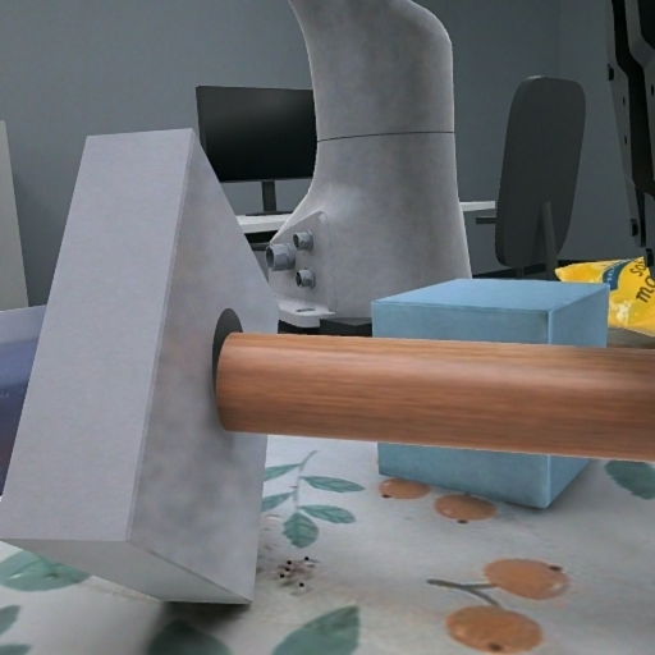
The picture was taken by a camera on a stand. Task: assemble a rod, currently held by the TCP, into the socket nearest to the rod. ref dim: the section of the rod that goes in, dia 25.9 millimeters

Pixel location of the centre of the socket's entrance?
(230, 365)
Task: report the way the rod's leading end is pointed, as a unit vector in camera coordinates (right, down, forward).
[-0.98, -0.05, 0.17]
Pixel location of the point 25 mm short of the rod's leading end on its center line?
(325, 387)
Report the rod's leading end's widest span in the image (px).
99
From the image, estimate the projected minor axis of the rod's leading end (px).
29
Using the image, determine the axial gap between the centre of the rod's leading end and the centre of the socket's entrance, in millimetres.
1.1
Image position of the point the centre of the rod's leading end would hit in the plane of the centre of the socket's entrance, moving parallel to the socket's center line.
(226, 381)
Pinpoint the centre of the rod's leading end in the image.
(230, 381)
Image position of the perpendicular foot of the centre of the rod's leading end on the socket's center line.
(234, 365)
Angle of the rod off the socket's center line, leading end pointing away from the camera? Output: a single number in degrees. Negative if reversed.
0
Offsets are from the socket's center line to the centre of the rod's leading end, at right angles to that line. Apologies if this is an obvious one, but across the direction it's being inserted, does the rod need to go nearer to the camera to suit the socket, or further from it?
further
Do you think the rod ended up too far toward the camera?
Yes
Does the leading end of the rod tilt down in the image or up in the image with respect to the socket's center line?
up
